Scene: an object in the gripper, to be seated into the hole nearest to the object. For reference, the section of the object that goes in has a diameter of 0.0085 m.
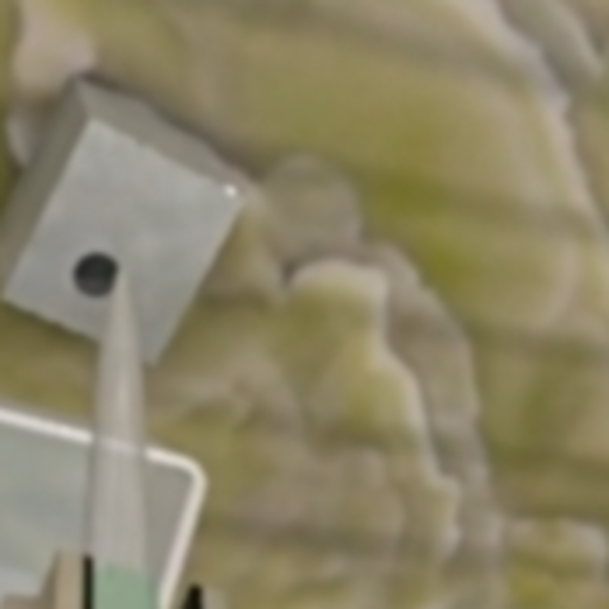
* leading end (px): (121, 271)
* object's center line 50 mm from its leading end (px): (120, 365)
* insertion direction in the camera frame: [-0.20, -0.44, 0.88]
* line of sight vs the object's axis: 23 degrees
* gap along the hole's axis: 1.3 mm
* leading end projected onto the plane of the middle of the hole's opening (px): (121, 269)

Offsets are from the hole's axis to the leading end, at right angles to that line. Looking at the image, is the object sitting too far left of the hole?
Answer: No

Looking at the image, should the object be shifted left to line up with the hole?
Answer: Yes

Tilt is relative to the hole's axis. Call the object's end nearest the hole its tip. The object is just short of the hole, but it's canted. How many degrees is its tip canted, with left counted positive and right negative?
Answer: -8°

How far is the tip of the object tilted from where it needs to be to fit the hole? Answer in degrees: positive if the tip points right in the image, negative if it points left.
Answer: +8°
